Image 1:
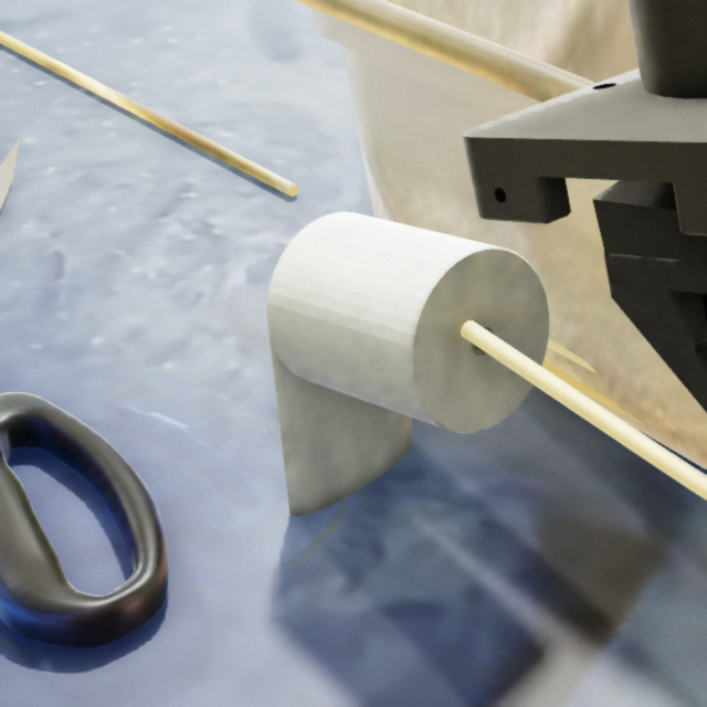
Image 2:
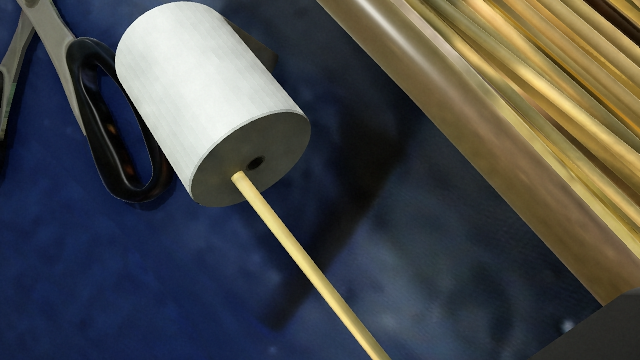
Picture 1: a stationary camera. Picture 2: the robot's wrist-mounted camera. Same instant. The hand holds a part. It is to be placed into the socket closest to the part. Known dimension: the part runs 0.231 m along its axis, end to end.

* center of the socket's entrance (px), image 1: (483, 341)
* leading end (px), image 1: (467, 328)
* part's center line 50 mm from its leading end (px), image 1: (644, 444)
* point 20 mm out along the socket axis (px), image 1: (550, 361)
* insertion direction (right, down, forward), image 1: [-0.63, -0.21, 0.75]
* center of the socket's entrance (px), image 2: (255, 163)
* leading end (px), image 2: (236, 174)
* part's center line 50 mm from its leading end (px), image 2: (351, 317)
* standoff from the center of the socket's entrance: 1 mm
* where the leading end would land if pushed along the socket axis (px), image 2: (233, 171)
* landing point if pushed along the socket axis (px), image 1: (462, 327)
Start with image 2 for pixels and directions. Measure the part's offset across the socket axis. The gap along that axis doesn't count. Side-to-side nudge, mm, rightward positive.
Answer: 6 mm
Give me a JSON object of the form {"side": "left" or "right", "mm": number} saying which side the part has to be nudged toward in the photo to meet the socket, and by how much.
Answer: {"side": "right", "mm": 6}
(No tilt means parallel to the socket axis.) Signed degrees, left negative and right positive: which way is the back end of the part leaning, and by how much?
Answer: +3.7°
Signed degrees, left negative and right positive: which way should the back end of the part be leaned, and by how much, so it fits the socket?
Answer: -3.7°
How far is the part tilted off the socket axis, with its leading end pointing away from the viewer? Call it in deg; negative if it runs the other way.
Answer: -15.2
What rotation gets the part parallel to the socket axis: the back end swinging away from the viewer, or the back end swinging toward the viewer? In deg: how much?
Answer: toward, 15.2°
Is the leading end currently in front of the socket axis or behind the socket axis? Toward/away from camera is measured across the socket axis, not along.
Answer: in front
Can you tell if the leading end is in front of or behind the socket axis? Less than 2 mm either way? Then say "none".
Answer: in front
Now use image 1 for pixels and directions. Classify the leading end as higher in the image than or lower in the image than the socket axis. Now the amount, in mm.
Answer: higher, 2 mm
